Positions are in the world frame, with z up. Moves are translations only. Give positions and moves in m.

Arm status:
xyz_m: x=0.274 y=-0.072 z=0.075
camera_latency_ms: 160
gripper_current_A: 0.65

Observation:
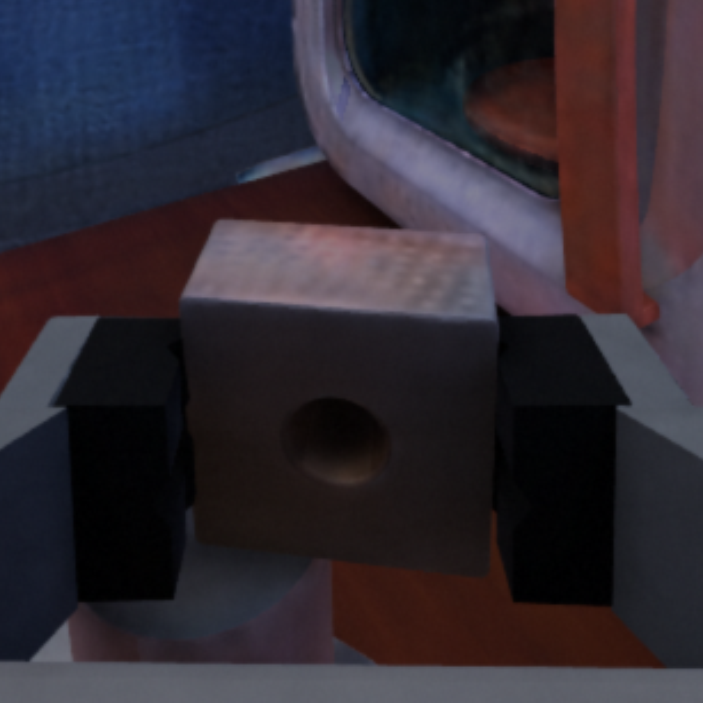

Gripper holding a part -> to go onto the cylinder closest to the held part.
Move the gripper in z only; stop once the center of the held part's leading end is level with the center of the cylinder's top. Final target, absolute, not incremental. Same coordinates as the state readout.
x=0.274 y=-0.072 z=0.074
